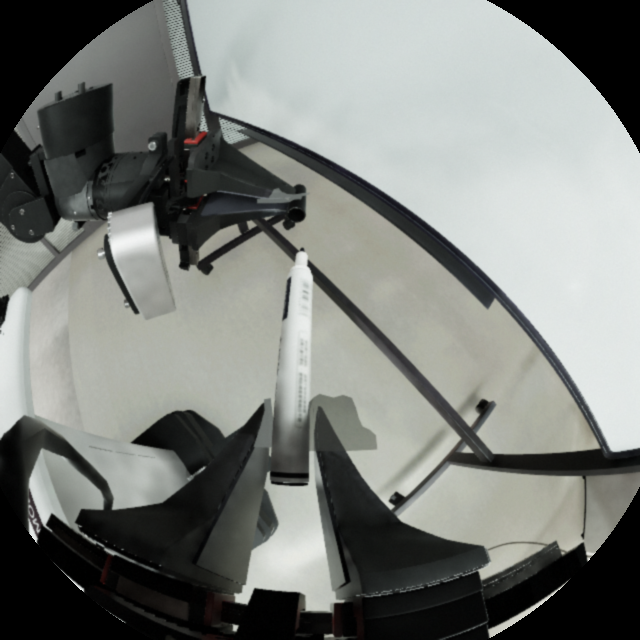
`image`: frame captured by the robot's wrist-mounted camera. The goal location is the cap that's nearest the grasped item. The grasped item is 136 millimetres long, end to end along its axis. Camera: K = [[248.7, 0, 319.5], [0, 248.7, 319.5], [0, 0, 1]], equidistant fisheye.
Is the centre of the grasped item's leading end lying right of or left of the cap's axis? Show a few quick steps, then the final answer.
Leading end at (302, 247), cap at (295, 215)
Gap along the axis ≈ 26.8 mm
Pushed straight in, it lands at (304, 223)
Its miss has a component of 9.4 px right
Scale that way ≈ 1.38 px/mm
Offset = 9.4 / 1.38 = 6.8 mm
Answer: Right
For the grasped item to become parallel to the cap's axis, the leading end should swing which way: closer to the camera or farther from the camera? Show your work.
Leading end at (302, 247)
50 mm back along its center line: (297, 308)
If it were straight, that would be at (297, 312)
The difference has a component of 3.6 px closer to the camera
At about 0.97 px/mm, that's 3.6 / 0.97 = 3.7 mm
Its back end leans asin(3.7 / 50) = 4° that way, so its leading end points farther from the camera
Answer: Closer
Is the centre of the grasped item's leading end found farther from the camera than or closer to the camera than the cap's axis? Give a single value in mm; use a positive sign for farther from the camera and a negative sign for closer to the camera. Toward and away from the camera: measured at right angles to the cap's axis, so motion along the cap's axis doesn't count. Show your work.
Leading end at (302, 247), cap at (295, 215)
Gap along the axis ≈ 26.8 mm
Pushed straight in, it lands at (304, 223)
Its miss has a component of 7.1 px farther from the camera
Scale that way ≈ 1.07 px/mm
Offset = 7.1 / 1.07 = 6.6 mm
Answer: +6.6
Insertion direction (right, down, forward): [0.01, -0.87, 0.49]
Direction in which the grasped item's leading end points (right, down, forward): [0.00, -0.83, 0.55]
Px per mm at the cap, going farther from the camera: 1.1
